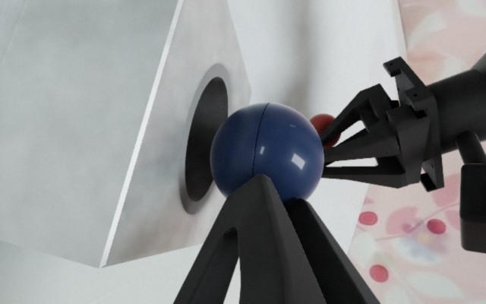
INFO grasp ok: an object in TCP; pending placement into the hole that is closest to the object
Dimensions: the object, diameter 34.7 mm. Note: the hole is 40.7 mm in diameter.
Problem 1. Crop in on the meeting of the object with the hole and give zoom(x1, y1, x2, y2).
zoom(160, 40, 400, 280)
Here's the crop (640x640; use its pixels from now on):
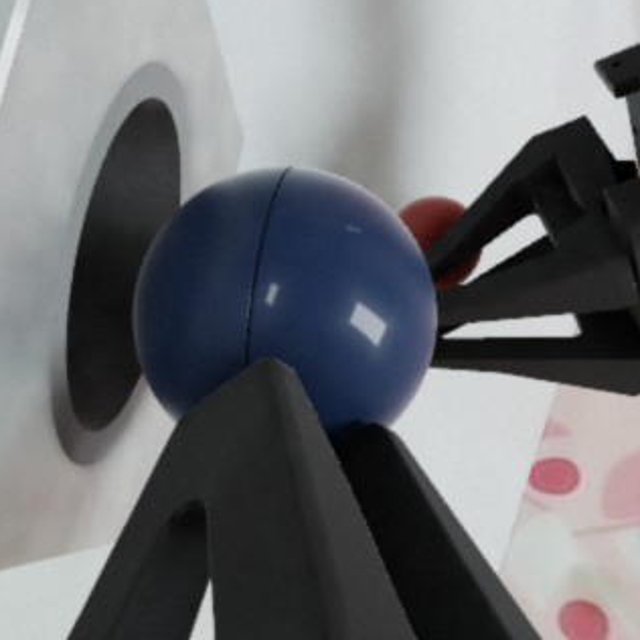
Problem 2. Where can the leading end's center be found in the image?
[142, 301]
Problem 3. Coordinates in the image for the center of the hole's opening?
[132, 267]
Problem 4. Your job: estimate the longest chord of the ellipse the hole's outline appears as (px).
340
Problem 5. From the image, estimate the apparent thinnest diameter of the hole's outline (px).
97
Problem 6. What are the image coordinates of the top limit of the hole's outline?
[165, 103]
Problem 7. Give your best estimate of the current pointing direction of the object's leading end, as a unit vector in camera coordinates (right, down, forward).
[-0.96, -0.10, 0.26]
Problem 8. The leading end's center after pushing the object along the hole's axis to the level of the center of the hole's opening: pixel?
[125, 298]
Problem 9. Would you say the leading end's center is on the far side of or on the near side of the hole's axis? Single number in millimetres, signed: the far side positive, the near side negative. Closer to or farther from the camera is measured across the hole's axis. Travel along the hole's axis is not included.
-0.1
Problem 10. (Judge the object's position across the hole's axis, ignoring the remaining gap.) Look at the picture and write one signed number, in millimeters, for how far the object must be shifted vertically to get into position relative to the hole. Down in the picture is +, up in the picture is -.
-3.9 mm
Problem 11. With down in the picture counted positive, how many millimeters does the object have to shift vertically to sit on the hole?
-3.9 mm
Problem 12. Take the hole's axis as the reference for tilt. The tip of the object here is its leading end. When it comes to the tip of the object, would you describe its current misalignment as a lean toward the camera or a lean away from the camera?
Away
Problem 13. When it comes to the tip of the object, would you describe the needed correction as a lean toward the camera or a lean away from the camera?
Toward
